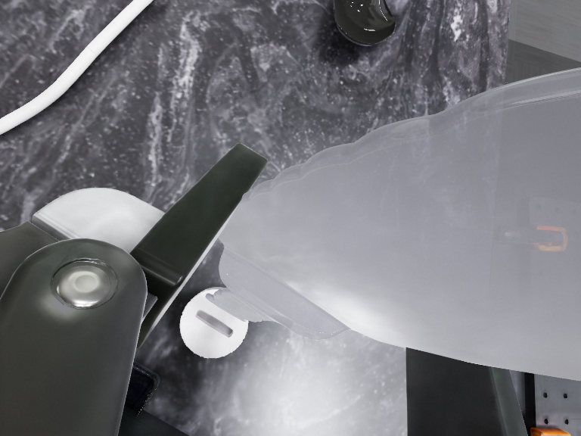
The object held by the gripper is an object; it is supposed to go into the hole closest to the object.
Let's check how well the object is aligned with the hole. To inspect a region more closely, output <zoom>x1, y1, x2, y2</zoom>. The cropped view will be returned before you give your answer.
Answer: <zoom>160, 250, 270, 360</zoom>
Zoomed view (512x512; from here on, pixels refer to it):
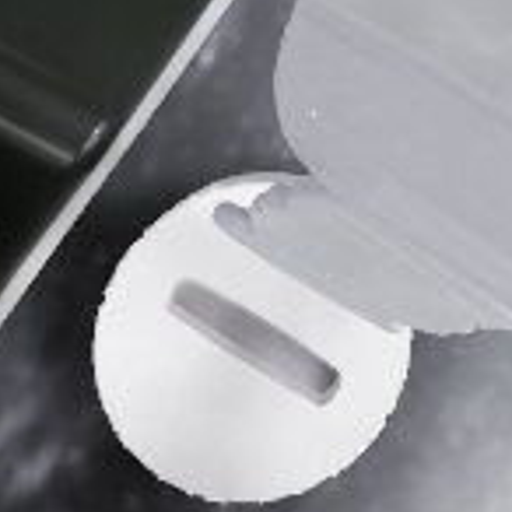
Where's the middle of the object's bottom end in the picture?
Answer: [291, 264]
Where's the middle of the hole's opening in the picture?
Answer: [255, 341]
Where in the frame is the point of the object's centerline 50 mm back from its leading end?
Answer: [366, 254]
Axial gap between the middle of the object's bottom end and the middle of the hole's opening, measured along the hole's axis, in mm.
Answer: Hard to tell when looking along the axis: roughly 0 to 21 mm. A side view would settle it.
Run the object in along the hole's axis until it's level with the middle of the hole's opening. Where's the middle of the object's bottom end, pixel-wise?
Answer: [291, 264]
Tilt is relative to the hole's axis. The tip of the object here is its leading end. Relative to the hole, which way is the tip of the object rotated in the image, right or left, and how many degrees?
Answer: Left, 9 degrees
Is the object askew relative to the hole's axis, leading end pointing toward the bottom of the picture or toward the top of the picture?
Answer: down
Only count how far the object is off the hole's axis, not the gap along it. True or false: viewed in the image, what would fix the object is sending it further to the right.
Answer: False
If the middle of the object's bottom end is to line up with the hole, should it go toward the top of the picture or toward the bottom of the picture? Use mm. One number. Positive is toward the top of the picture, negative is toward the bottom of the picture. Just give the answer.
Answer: -10
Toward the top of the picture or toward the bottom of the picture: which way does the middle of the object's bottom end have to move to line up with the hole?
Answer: down
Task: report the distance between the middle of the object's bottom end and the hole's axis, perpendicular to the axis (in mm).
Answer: 11 mm
